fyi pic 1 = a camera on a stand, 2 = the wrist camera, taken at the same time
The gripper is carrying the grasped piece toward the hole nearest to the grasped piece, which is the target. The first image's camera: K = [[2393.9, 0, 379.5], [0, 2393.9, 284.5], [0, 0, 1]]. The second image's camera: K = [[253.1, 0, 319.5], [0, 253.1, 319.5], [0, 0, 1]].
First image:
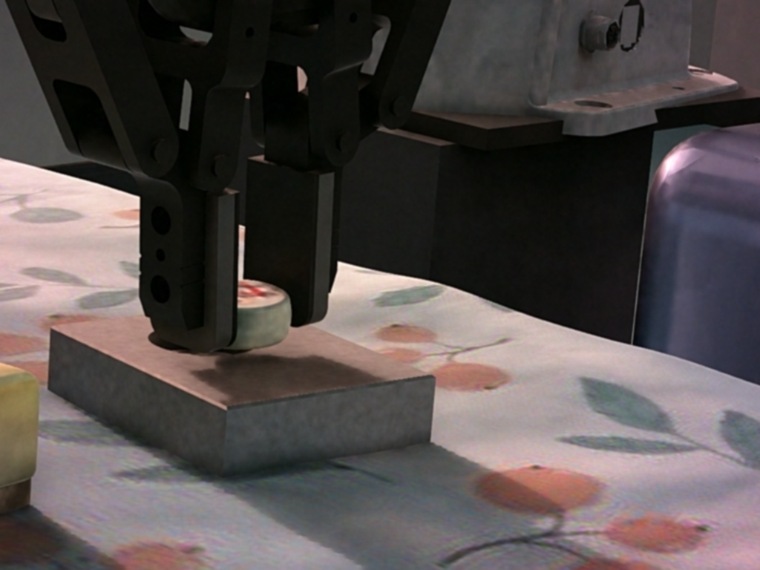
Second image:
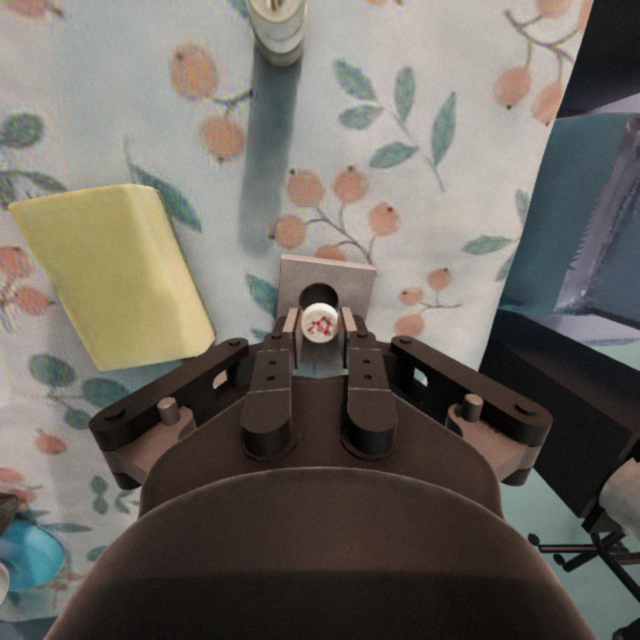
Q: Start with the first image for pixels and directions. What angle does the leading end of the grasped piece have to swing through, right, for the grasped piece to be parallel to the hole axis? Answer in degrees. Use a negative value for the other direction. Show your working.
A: Leading end at (236, 334)
10 mm back along its center line: (238, 293)
If it were straight, that would be at (239, 293)
The difference has a component of 0.9 px left
At about 4.31 px/mm, that's 0.9 / 4.31 = 0.2 mm
Its tail end leans asin(0.2 / 10) = 1° that way, so its leading end points right
Answer: -1
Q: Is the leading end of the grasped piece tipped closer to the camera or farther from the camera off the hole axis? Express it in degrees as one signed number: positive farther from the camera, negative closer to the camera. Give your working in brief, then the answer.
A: Leading end at (236, 334)
10 mm back along its center line: (238, 293)
If it were straight, that would be at (239, 293)
The difference has a component of 0.6 px closer to the camera
At about 1.07 px/mm, that's 0.6 / 1.07 = 0.6 mm
Its tail end leans asin(0.6 / 10) = 3° that way, so its leading end points farther from the camera
Answer: 3
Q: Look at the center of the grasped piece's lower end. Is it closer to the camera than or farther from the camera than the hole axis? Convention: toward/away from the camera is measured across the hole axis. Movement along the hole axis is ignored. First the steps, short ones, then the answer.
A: The first image: leading end at (236, 334), hole at (202, 340)
The second image: leading end at (320, 319), hole at (318, 302)
Let g be the gap along the axis, d the offset away from the first image's camera, and s the offset to the right in the first image
s ≈ 7.9 mm
In the first image it looks 1.9 mm out along the axis: 0.96 g + 0.27 d = 1.9
In the second image it looks -0.8 mm across the axis (right is positive): 0.79 d + 0.61 s = -0.8
Solving: g = 4.0 mm, d = -7.1 mm
Answer: Closer
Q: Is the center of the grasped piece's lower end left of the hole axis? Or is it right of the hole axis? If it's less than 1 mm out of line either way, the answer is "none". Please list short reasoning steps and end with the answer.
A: Leading end at (236, 334), hole at (202, 340)
Gap along the axis ≈ 3.9 mm
Pushed straight in, it lands at (235, 350)
Its miss has a component of 33.8 px right
Scale that way ≈ 4.26 px/mm
Offset = 33.8 / 4.26 = 7.9 mm
Answer: Right
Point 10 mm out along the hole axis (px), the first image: (205, 299)
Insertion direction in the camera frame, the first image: [-0.08, 0.97, 0.24]
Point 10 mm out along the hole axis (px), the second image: (319, 307)
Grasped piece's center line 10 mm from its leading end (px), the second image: (319, 326)
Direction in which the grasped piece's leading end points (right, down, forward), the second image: [0.00, -0.41, 0.91]
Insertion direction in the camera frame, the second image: [-0.05, -0.39, 0.92]
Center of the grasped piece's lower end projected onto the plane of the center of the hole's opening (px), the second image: (319, 317)
